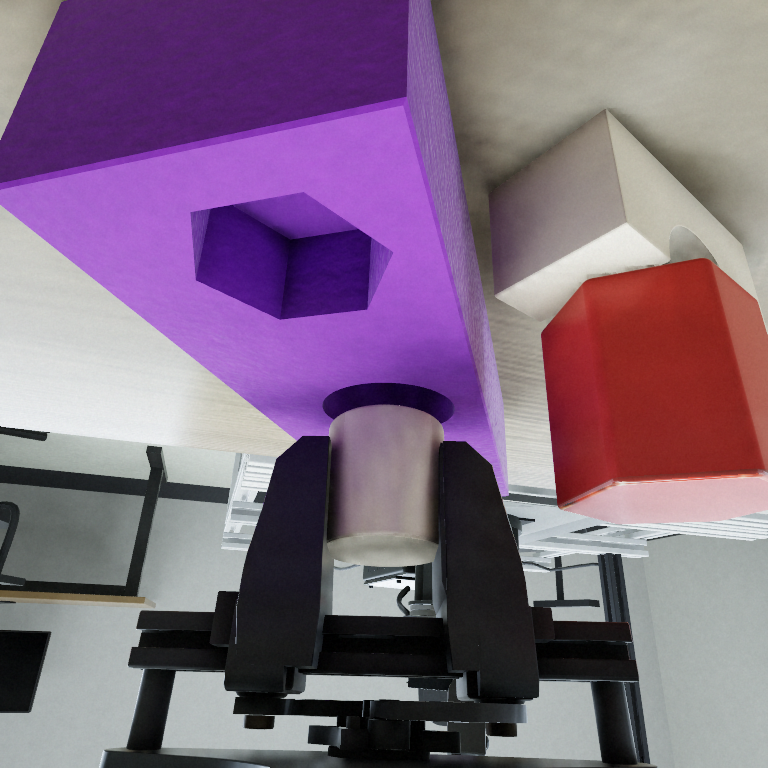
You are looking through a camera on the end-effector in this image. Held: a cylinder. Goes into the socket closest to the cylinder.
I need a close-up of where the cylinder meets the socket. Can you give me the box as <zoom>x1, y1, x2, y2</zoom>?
<zoom>210, 380, 480, 650</zoom>
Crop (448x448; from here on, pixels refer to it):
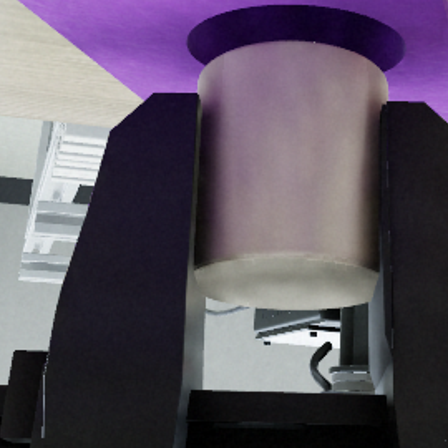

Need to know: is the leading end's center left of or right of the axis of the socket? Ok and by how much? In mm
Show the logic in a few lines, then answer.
Leading end at (293, 84), socket at (296, 49)
Gap along the axis ≈ 4.9 mm
Pushed straight in, it lands at (294, 54)
Its miss has a component of 1.8 px left
Scale that way ≈ 6.45 px/mm
Offset = 1.8 / 6.45 = 0.3 mm
=> left, 0.3 mm

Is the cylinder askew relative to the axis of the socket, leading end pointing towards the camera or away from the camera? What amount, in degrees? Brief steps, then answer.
Leading end at (293, 84)
30 mm back along its center line: (288, 281)
If it were straight, that would be at (286, 286)
The difference has a component of 3.4 px towards the camera
At about 0.98 px/mm, that's 3.4 / 0.98 = 3.5 mm
Its back end leans asin(3.5 / 30) = 7° that way, so its leading end points away from the camera
=> away, 7°
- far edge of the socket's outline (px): (294, 86)
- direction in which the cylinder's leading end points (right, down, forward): [0.02, -0.86, 0.52]
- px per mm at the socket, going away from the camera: 2.4
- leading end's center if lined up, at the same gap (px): (295, 80)
